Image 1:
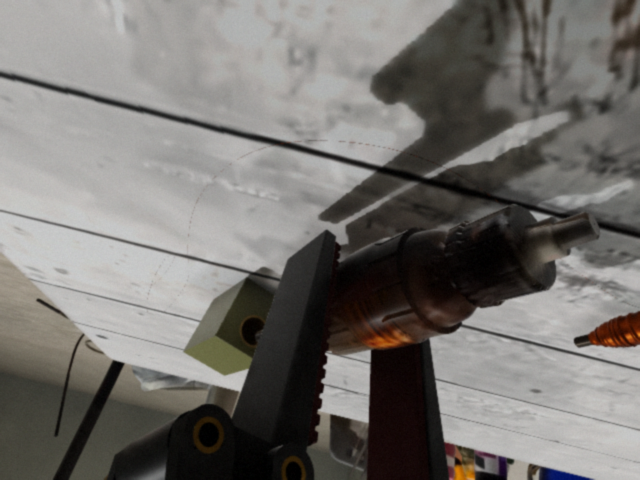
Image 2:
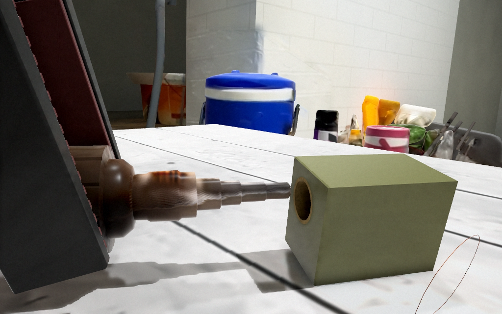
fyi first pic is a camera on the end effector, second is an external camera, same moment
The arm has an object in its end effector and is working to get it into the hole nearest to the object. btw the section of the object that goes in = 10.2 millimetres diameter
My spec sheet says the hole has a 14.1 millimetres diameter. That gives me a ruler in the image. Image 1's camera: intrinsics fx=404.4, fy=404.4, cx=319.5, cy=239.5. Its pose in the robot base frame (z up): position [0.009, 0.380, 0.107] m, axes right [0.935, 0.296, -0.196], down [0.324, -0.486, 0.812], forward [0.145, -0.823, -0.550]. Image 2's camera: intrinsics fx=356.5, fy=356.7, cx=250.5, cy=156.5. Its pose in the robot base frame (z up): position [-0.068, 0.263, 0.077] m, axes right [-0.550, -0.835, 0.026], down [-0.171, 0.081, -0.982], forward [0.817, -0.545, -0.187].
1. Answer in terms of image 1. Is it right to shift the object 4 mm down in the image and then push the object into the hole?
No. That move goes the wrong way. Tilt the object's back end 3° closer to the camera, pivoting on its leading end. Shift the object 4 mm up in the image. Then guide it straight in.
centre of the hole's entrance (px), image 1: x=254, y=331
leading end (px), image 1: x=259, y=337
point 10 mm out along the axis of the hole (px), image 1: x=263, y=327
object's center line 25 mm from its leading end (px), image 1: x=288, y=327
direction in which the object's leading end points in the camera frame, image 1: [-0.62, 0.34, 0.71]
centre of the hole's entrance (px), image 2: x=302, y=200
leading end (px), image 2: x=288, y=190
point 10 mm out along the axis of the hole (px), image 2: x=275, y=201
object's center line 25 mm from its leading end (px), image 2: x=217, y=193
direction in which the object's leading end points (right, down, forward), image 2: [0.98, -0.03, 0.21]
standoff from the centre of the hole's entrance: 5 mm
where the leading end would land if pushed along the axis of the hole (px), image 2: x=301, y=189
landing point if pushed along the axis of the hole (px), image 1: x=255, y=338

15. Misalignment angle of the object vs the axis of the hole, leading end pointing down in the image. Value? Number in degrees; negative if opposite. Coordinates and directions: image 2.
0

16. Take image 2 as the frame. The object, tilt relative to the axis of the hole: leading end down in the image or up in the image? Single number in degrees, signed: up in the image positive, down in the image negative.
0

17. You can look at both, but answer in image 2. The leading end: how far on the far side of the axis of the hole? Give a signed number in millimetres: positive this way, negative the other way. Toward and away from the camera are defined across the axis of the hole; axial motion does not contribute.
0
